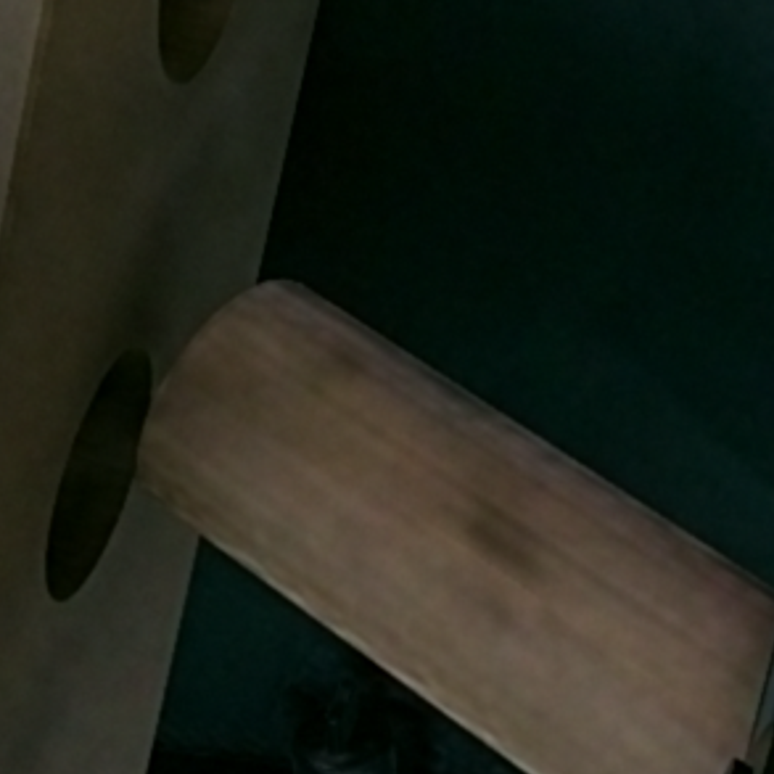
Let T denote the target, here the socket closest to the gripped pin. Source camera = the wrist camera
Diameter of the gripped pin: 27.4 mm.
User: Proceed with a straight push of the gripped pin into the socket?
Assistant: No. Swing the gripped pin's tail end 17 deg toward the top of the picture and 13 deg away from the viewer, pivoting on its leading end. Shift the gripped pin 12.6 mm toward the bottom of the picture and 7.6 mm away from the viewer. Then push it straight in.

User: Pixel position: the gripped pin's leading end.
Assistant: (220, 385)

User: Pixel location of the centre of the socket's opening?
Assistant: (101, 472)

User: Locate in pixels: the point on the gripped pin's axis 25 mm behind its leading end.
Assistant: (405, 512)

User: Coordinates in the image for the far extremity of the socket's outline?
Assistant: (133, 478)

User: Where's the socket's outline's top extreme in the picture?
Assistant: (142, 345)

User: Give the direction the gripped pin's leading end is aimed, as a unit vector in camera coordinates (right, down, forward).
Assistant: [-0.79, -0.49, 0.36]

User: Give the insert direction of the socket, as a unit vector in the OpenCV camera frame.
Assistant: [-0.96, -0.27, 0.12]

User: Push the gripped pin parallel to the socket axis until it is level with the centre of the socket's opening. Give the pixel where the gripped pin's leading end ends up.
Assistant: (119, 356)
